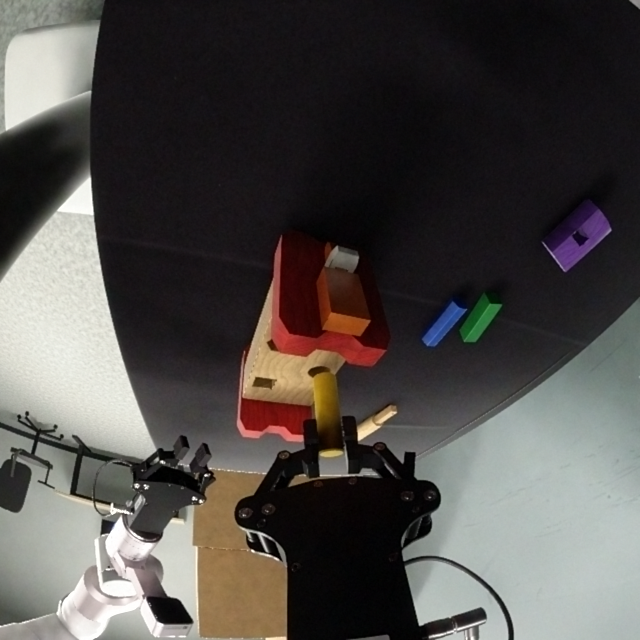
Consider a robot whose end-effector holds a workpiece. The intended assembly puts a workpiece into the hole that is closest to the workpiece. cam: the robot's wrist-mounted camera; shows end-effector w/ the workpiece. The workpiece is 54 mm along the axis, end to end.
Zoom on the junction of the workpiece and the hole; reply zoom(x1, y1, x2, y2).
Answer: zoom(260, 330, 370, 440)
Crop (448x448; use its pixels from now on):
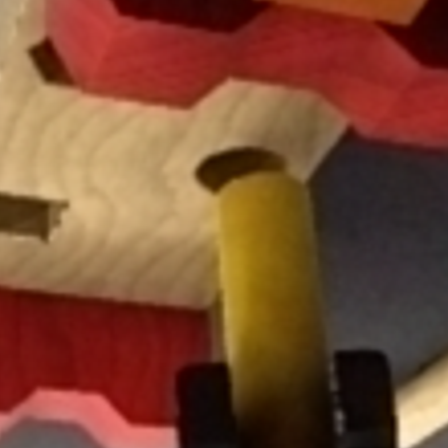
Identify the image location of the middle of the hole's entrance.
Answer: (241, 173)
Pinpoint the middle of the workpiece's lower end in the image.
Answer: (262, 192)
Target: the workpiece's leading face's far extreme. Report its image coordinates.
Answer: (263, 214)
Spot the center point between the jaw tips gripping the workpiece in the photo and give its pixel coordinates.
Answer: (283, 405)
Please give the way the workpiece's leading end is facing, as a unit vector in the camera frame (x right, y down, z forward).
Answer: [-0.07, -0.76, 0.64]
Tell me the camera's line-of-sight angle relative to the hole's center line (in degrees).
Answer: 59
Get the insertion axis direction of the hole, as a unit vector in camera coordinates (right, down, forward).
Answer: [-0.07, -0.76, 0.65]
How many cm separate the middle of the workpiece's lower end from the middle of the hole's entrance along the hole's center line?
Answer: 0.60 cm
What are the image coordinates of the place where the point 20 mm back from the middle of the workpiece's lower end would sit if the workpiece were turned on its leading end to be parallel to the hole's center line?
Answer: (271, 299)
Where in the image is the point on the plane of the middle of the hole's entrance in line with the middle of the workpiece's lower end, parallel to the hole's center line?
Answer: (259, 161)
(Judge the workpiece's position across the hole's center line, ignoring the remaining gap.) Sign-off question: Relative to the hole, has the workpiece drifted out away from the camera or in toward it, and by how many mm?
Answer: In toward the camera, 3.2 mm
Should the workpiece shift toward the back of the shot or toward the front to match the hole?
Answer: Toward the back
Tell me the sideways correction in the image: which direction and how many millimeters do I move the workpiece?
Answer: Left, 3.2 mm
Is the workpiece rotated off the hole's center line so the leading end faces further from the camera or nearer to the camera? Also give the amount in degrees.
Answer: 1° nearer
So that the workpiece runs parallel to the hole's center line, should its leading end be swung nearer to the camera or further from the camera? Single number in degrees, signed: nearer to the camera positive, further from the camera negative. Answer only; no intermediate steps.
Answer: -1
